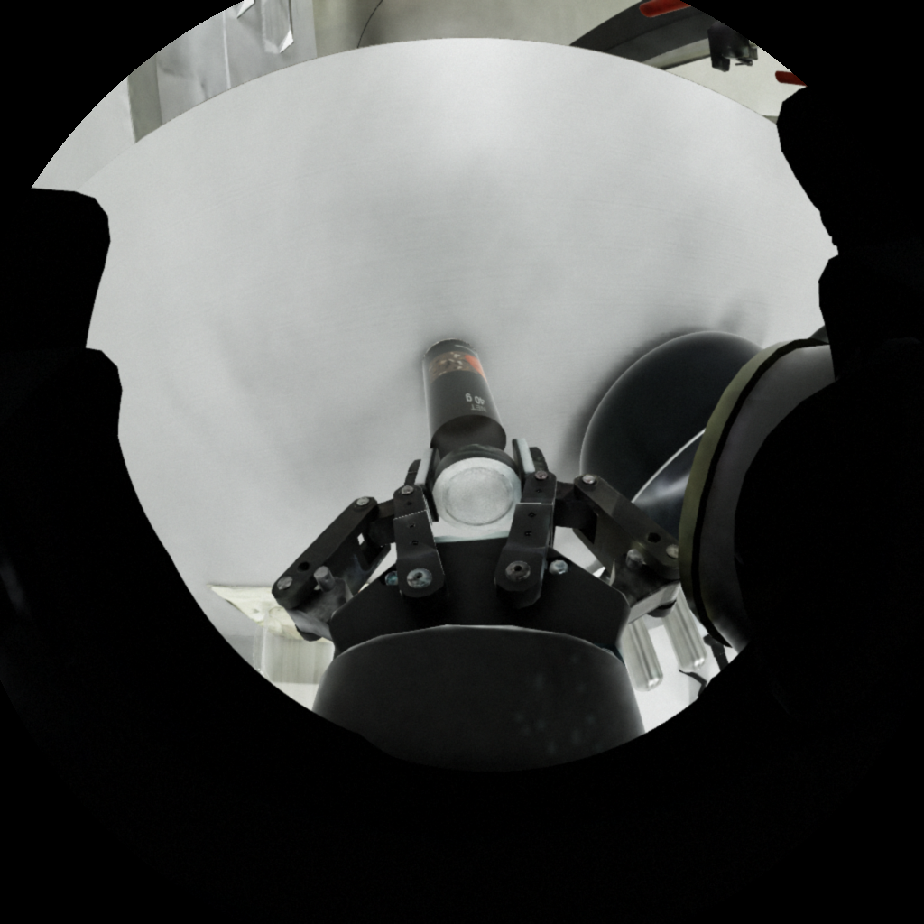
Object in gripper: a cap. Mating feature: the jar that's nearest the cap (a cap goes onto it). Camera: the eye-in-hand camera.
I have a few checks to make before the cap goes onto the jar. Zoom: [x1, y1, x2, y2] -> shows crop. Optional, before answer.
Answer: [390, 360, 560, 530]
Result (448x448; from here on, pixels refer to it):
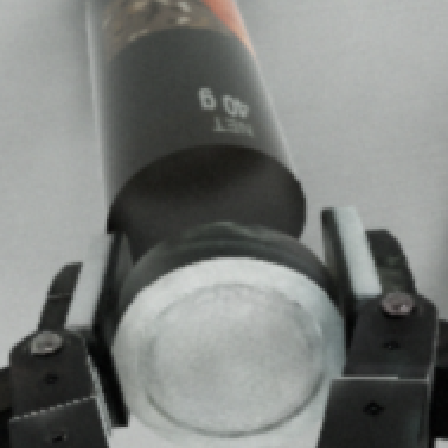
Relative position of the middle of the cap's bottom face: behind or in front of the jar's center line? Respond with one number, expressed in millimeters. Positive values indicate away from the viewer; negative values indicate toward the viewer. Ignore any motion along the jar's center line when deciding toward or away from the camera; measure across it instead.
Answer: +0.1
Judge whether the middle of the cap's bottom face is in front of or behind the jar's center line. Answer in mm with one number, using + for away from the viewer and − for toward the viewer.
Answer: +0.1
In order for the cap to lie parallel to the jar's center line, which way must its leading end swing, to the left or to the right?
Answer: left
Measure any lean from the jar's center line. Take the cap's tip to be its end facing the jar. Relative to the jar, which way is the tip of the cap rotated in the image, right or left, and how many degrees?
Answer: Right, 5 degrees
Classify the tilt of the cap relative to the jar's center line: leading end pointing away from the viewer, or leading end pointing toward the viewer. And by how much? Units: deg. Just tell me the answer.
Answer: away, 15°
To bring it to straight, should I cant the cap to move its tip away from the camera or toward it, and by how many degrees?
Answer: Tip toward the camera, 15°
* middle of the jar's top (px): (207, 225)
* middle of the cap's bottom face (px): (229, 322)
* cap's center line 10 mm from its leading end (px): (230, 355)
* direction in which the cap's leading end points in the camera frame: [0.01, -0.51, 0.86]
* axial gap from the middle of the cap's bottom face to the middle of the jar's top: 25.7 mm
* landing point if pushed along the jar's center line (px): (208, 226)
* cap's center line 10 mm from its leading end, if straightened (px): (238, 365)
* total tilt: 16°
